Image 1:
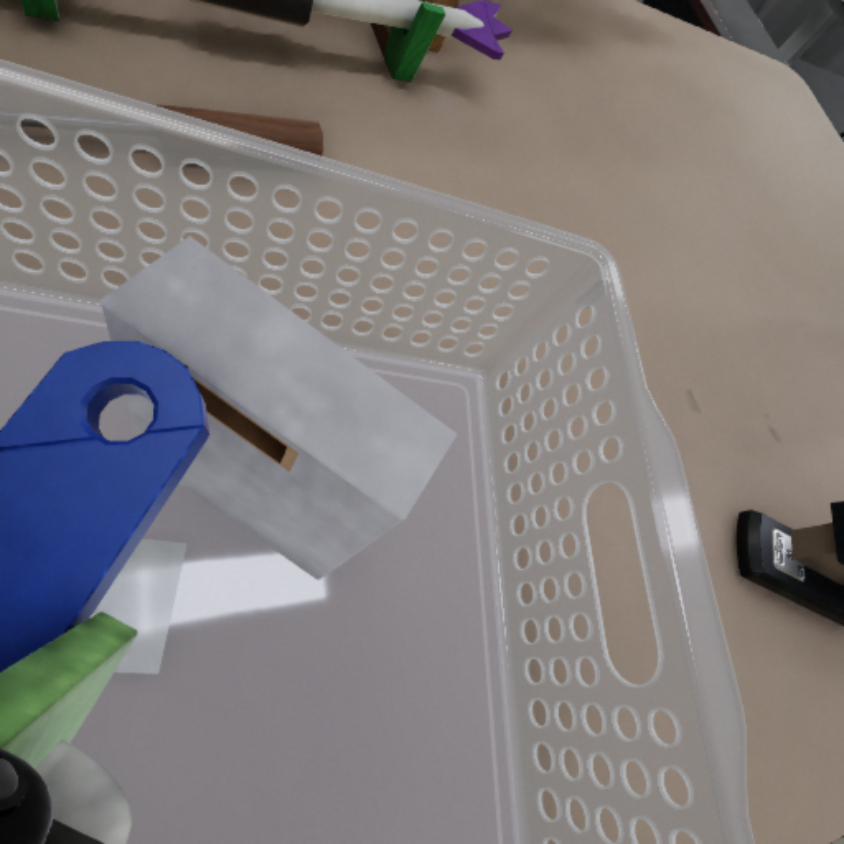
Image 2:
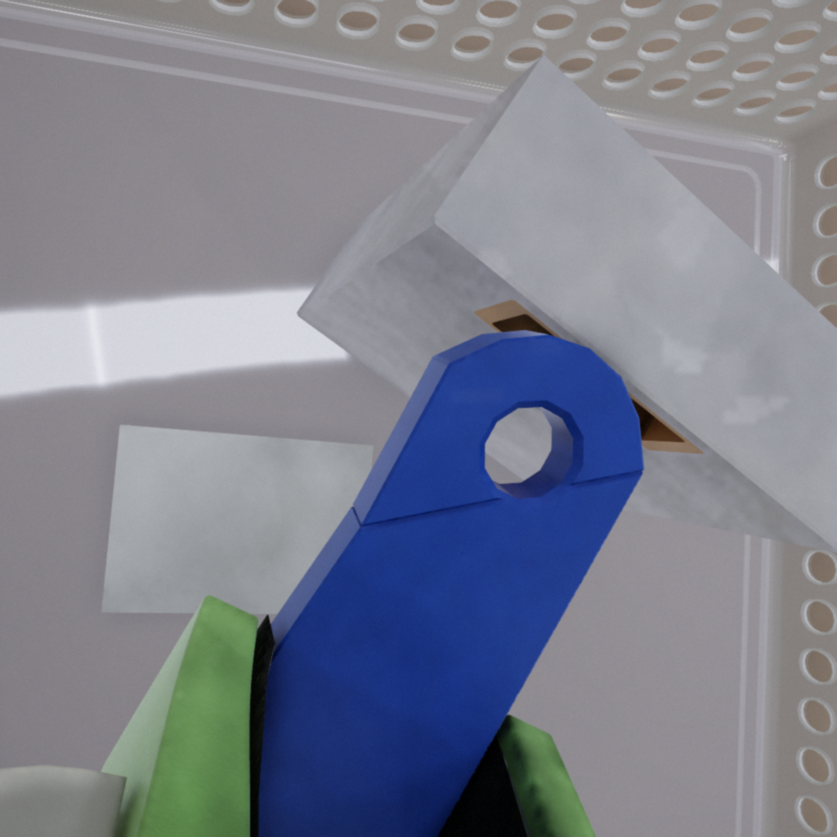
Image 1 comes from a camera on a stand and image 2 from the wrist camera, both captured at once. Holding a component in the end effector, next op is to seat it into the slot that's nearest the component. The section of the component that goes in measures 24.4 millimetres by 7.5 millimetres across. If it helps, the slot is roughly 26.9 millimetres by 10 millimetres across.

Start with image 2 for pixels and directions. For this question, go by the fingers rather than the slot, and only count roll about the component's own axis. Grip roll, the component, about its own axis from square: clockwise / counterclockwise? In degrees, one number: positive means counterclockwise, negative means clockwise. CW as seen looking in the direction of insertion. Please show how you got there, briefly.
Across its leading end, its midline runs from (536, 320) to (619, 373)
Square in the fingers, that would run from (537, 320) to (619, 373)
So it's rolled about 1° counterclockwise
So: 1

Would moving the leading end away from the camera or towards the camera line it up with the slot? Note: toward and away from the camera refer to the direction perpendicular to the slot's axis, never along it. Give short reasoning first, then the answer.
Image 2: leading end at (578, 347), slot at (587, 382)
Image 1: leading end at (171, 358), slot at (228, 416)
Let g be the gap along the axis, d the offset away from image 2's camera, and s the offset to the right in image 2
s ≈ -2.9 mm
In image 2 it looks -2.7 mm out along the axis: 0.95 g + 0.33 d = -2.7
In image 1 it looks -13.3 mm across the axis (right is positive): 0.62 d + 0.79 s = -13.3
Solving: g = 3.3 mm, d = -17.8 mm
So: away

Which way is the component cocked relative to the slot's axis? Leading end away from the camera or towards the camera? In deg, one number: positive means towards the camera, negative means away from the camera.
13
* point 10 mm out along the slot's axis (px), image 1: (193, 452)
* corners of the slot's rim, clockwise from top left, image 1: (171, 363), (287, 446), (280, 463), (173, 387)
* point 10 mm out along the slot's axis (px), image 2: (547, 448)
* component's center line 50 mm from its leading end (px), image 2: (334, 752)
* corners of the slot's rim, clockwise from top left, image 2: (490, 323), (526, 313), (686, 442), (639, 440)
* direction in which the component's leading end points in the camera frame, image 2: [0.51, -0.86, -0.05]
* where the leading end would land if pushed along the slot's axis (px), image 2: (595, 321)
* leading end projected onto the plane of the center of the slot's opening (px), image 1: (185, 346)
